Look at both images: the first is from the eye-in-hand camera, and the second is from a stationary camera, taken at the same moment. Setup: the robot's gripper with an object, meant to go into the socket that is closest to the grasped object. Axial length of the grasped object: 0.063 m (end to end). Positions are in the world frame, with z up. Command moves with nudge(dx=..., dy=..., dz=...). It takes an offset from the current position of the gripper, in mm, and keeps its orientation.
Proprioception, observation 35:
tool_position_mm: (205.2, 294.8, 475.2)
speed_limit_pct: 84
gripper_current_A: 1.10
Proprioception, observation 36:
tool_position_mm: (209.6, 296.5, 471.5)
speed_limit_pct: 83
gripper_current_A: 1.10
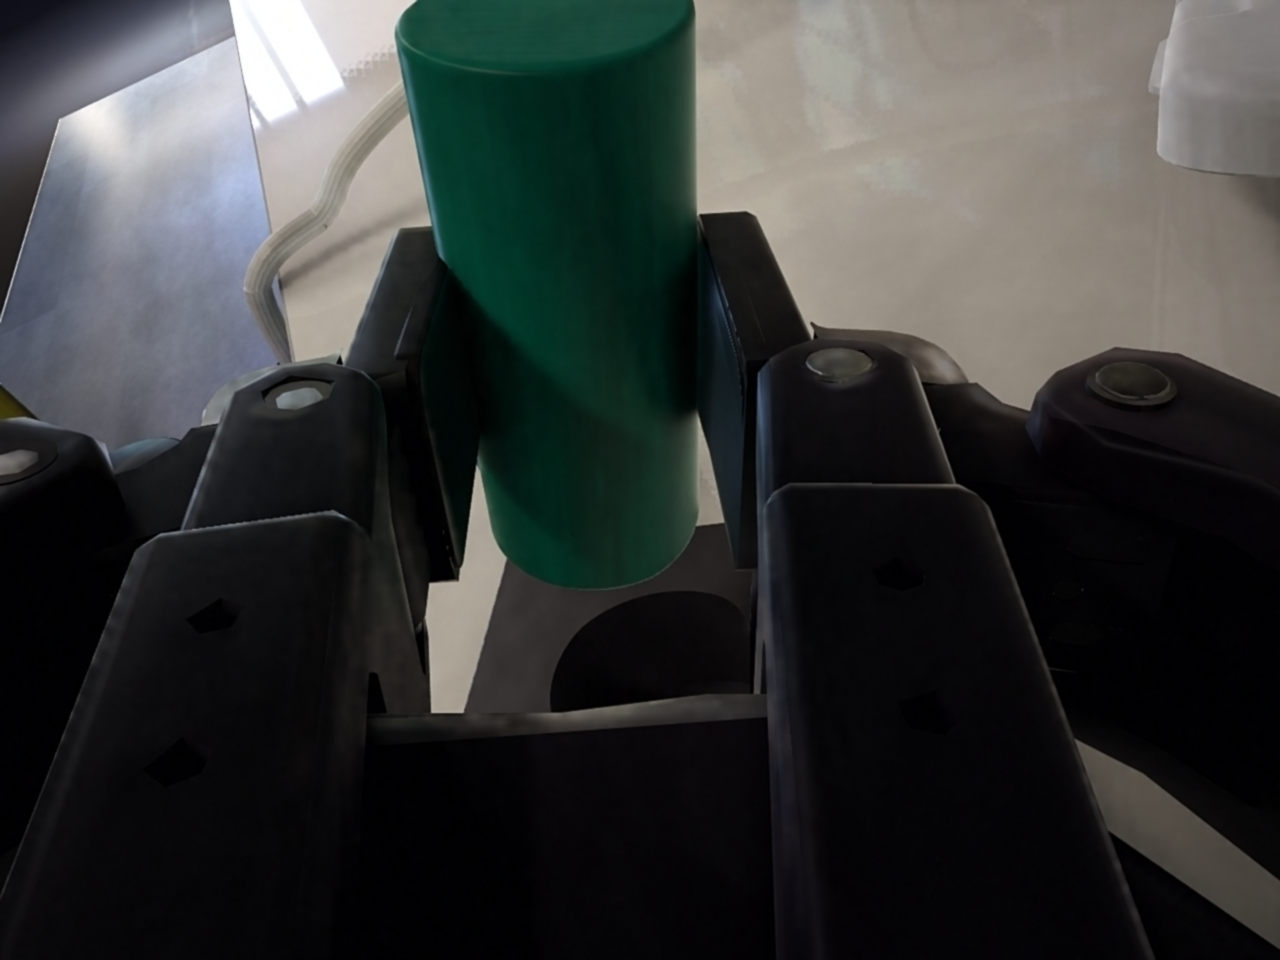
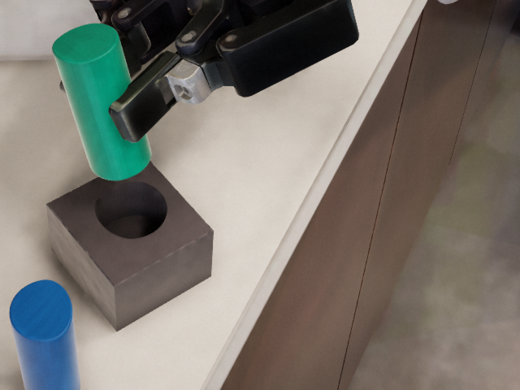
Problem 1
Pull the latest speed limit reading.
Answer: 83%
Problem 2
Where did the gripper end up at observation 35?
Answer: (205.2, 294.8, 475.2)
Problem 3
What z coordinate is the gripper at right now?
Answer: 471.5
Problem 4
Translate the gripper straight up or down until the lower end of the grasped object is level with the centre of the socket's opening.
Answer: nudge(dx=0.0, dy=0.0, dz=-33.4)
